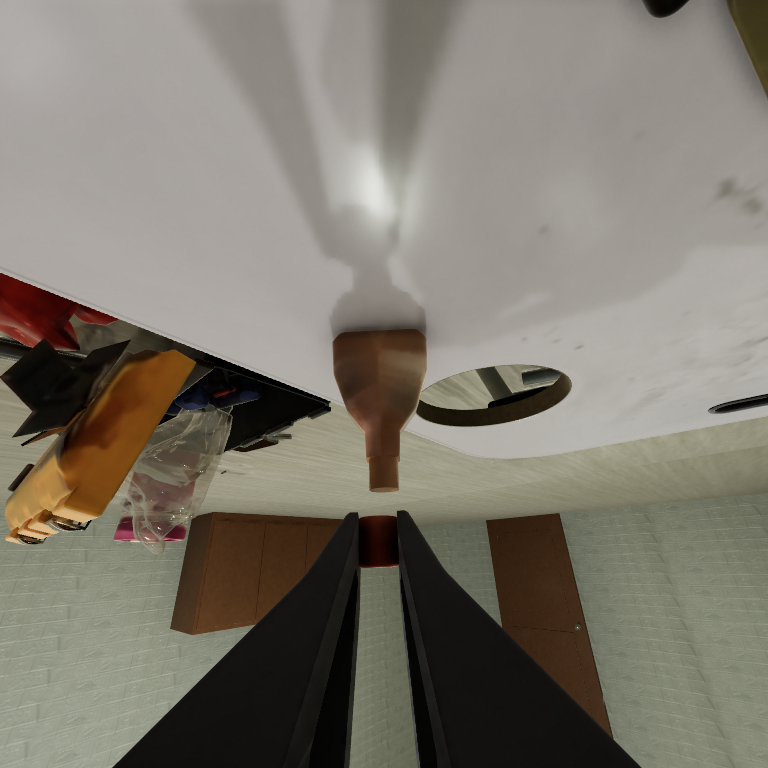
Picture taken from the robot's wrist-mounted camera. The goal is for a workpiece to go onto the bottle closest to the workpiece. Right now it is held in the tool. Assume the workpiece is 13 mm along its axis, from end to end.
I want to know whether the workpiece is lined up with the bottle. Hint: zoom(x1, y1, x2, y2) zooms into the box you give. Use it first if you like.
zoom(310, 470, 450, 610)
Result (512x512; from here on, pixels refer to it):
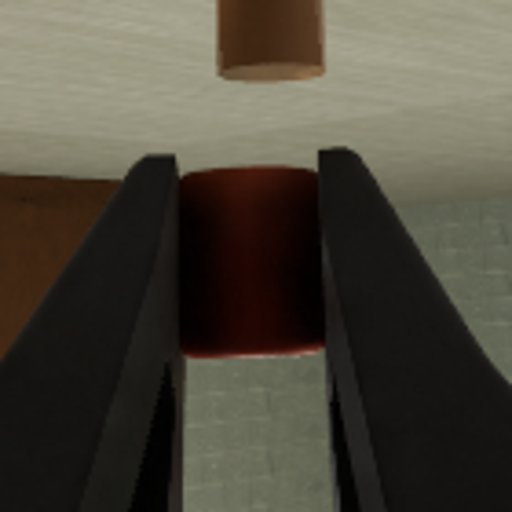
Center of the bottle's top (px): (272, 73)
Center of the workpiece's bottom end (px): (248, 172)
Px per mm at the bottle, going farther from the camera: 2.0
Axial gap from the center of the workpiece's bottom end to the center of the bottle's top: 7.6 mm
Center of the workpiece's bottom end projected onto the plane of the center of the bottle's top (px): (246, 77)
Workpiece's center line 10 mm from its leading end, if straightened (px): (251, 307)
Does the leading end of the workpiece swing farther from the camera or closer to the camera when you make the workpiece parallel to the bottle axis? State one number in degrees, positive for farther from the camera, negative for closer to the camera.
0
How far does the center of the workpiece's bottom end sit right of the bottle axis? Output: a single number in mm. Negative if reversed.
-2.2
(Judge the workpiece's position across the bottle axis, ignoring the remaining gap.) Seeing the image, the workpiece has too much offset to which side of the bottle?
The left
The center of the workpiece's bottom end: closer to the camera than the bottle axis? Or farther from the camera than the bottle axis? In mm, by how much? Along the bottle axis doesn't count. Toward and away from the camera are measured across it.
1.7 mm farther
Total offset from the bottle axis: 2.8 mm
